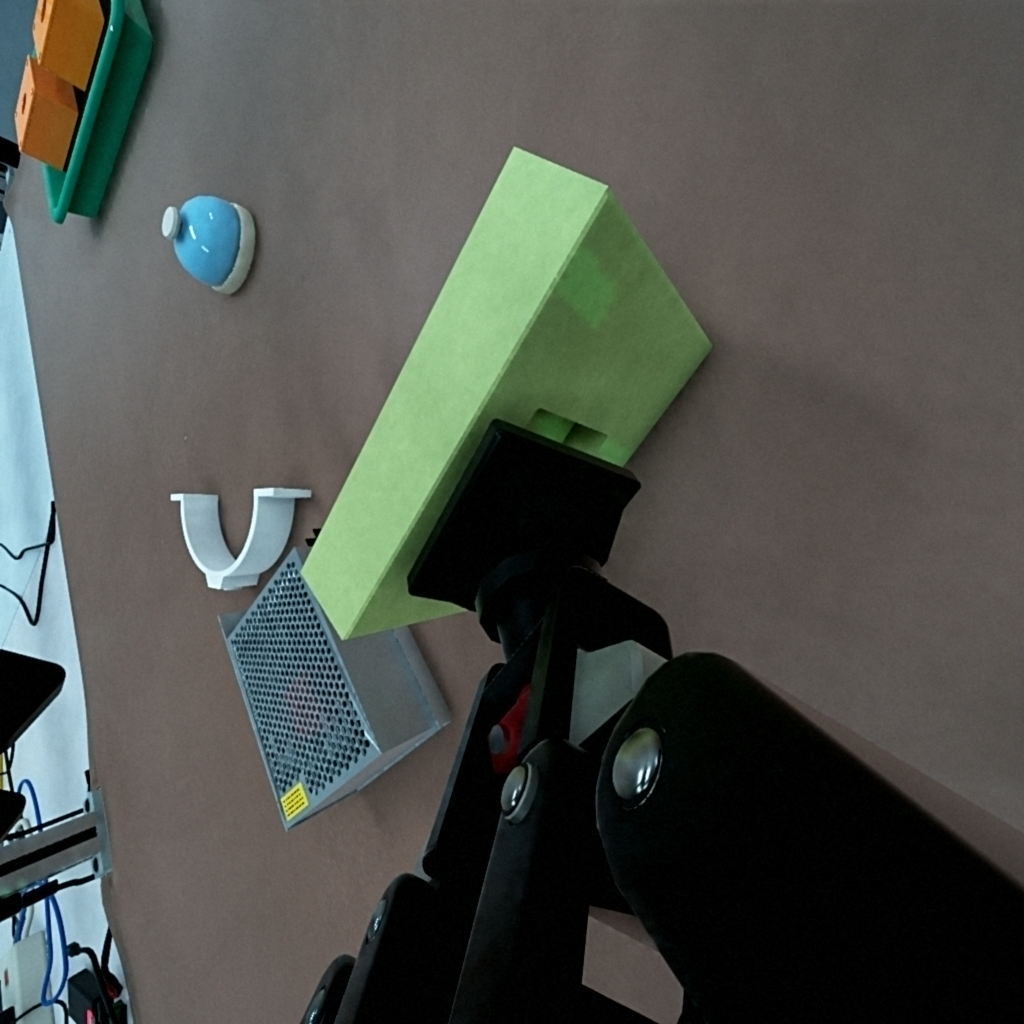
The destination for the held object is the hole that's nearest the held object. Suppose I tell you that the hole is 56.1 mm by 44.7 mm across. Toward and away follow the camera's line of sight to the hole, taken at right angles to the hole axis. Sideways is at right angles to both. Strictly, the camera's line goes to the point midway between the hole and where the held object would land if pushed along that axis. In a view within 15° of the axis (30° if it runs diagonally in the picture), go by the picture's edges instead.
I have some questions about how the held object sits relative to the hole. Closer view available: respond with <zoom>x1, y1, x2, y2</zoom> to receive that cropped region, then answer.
<zoom>150, 220, 770, 840</zoom>
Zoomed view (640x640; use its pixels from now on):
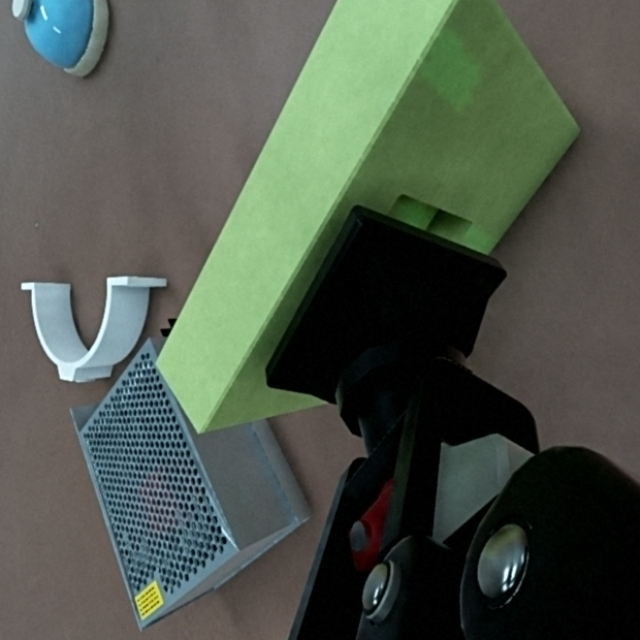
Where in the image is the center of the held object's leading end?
(377, 314)
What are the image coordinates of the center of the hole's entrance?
(388, 288)
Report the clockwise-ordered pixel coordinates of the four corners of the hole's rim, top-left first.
(400, 192), (473, 222), (380, 352), (292, 363)
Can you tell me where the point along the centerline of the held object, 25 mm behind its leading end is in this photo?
(402, 392)
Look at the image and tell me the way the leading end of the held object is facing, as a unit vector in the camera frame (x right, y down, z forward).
[-0.21, -0.63, 0.75]
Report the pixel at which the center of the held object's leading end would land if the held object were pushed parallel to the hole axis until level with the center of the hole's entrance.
(345, 281)
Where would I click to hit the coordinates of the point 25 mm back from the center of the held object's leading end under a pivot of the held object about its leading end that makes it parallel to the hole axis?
(448, 385)
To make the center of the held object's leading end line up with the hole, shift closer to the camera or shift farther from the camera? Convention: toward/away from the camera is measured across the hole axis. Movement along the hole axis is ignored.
farther
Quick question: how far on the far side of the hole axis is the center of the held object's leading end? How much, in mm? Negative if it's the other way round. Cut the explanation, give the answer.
-20.7
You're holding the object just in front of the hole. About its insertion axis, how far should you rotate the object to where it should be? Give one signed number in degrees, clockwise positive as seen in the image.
+8°
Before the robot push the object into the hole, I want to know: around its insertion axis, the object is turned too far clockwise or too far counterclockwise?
Too far counterclockwise
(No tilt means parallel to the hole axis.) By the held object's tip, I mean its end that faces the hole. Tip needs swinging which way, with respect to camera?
Toward the camera.
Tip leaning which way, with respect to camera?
Away from the camera.
